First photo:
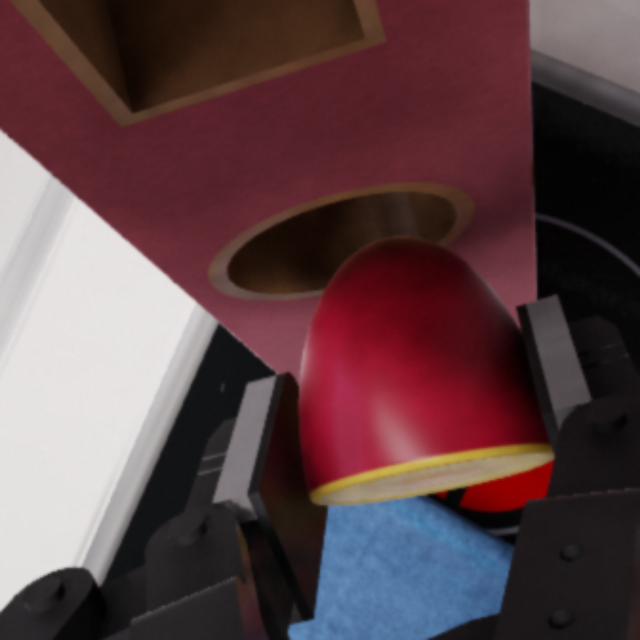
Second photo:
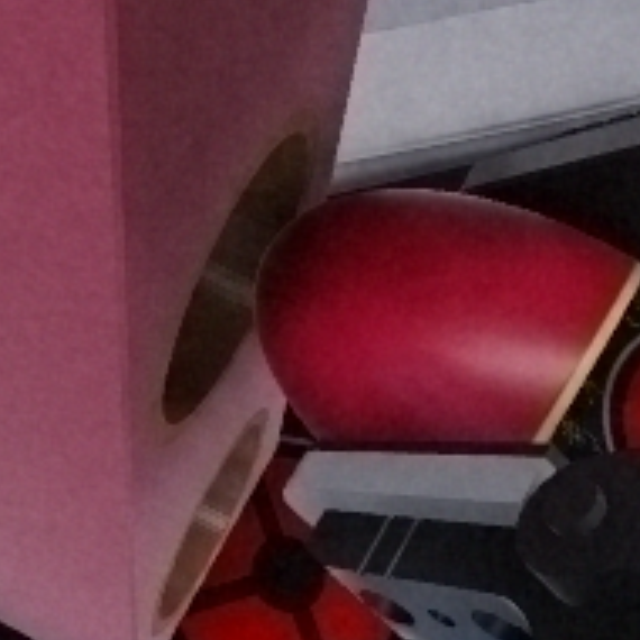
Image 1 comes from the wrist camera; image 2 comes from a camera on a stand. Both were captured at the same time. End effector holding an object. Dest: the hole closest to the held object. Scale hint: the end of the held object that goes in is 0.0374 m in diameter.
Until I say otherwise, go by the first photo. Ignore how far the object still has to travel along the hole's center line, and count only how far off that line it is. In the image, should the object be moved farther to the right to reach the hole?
No
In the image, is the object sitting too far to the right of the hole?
Yes
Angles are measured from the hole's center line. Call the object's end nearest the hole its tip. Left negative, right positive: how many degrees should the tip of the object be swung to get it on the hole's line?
-5°
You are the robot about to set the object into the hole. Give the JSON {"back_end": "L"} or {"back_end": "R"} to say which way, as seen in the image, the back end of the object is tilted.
{"back_end": "L"}
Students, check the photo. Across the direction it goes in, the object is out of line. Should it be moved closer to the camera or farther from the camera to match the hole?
Closer
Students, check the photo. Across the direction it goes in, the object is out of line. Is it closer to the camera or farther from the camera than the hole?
Farther
